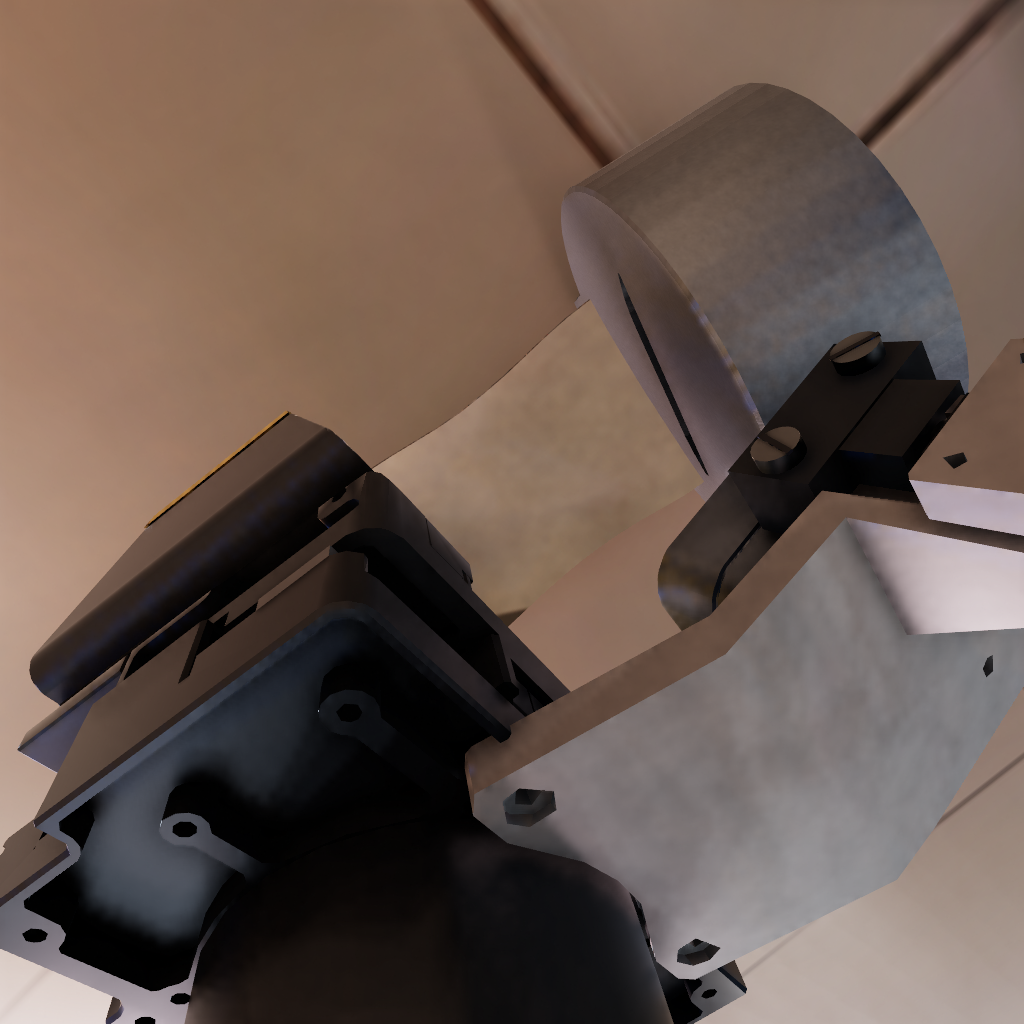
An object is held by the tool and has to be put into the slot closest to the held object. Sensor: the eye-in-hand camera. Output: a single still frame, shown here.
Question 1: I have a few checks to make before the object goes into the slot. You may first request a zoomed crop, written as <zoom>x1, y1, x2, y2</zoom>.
<zoom>320, 190, 760, 630</zoom>
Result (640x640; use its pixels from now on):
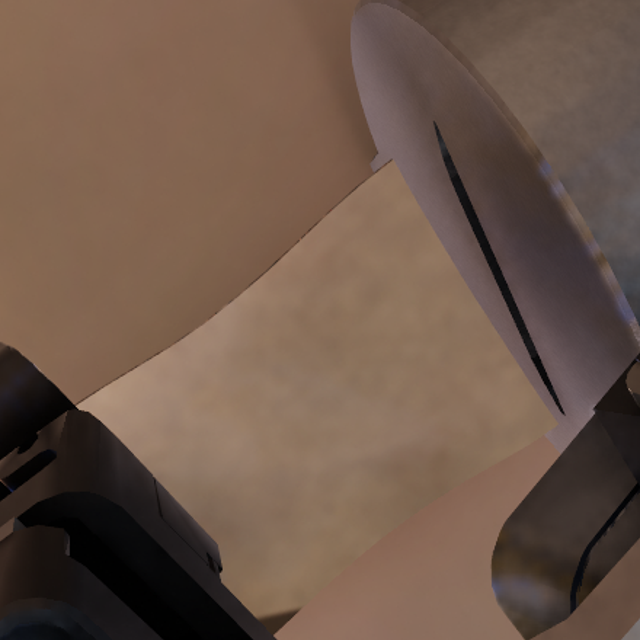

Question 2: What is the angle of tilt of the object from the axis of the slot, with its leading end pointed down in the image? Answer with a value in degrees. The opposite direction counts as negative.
-4.9

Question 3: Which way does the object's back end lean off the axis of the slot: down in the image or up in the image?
Down

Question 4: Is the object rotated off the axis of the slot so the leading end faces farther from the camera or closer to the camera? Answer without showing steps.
Closer

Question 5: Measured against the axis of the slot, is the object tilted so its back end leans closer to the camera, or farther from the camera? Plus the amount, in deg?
Farther, 1.8°
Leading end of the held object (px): (480, 296)
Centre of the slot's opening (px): (498, 276)
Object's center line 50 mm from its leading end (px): (235, 474)
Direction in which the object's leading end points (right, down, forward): [0.81, -0.59, -0.08]
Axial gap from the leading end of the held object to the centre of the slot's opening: 4.7 mm
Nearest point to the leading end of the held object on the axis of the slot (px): (474, 291)
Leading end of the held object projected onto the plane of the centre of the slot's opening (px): (504, 281)
